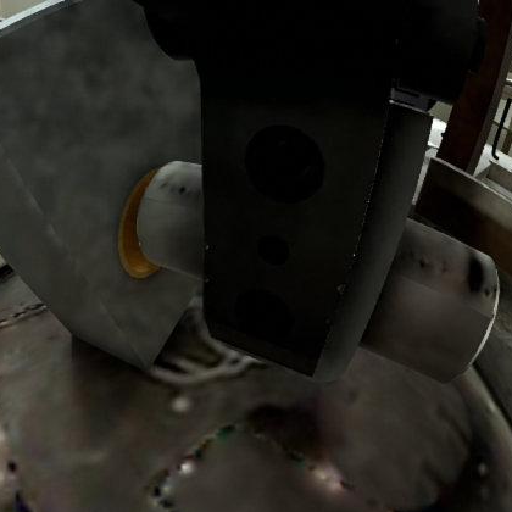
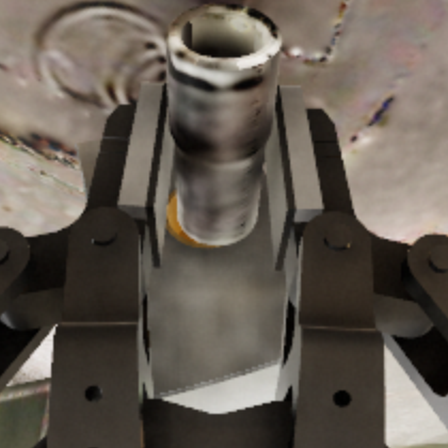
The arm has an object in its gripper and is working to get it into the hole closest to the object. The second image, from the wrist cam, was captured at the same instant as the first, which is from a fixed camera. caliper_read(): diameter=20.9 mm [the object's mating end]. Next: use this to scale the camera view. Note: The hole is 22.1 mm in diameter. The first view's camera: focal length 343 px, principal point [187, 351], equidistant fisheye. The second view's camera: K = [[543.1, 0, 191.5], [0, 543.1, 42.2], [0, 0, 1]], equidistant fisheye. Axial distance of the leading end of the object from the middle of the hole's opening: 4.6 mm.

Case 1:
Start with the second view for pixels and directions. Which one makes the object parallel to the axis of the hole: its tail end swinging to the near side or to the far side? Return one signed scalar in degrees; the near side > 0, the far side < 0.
-1.1
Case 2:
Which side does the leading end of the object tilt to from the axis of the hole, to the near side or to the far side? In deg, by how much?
1.1 deg to the far side
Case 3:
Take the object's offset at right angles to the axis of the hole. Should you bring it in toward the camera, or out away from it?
Out away from it
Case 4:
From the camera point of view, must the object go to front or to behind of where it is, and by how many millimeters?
To behind, 5.1 mm
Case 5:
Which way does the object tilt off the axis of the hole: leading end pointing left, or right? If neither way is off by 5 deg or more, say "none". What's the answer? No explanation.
none
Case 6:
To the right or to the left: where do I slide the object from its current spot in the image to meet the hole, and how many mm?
To the left, 2.7 mm
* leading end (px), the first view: [165, 212]
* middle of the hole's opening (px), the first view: [155, 223]
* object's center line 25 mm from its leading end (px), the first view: [289, 247]
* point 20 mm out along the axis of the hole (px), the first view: [241, 249]
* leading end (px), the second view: [217, 215]
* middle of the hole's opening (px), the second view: [207, 211]
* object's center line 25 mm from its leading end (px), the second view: [219, 151]
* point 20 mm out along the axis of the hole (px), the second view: [207, 162]
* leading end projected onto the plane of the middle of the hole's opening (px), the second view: [216, 226]
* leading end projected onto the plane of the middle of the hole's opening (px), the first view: [146, 207]
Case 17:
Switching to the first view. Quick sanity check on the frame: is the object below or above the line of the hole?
Above
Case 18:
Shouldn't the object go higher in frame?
No
